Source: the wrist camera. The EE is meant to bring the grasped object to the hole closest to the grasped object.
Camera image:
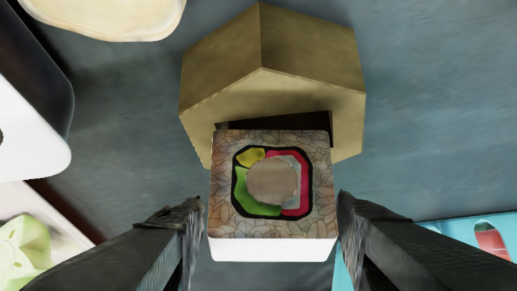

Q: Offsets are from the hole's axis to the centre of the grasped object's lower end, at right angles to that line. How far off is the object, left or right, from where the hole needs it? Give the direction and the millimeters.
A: 3 mm left

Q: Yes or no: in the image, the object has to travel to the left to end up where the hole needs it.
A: No

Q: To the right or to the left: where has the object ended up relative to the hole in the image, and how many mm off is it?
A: To the left, 3 mm

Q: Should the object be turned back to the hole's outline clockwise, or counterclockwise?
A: counterclockwise

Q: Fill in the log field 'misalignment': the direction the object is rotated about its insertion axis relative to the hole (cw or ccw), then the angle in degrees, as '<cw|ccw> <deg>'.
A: cw 10

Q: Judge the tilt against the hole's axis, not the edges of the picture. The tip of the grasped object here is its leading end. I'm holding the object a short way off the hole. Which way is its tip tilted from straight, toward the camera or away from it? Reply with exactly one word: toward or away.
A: toward

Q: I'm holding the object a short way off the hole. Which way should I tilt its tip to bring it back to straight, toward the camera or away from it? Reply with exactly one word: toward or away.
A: away

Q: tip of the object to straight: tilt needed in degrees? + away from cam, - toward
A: +2°
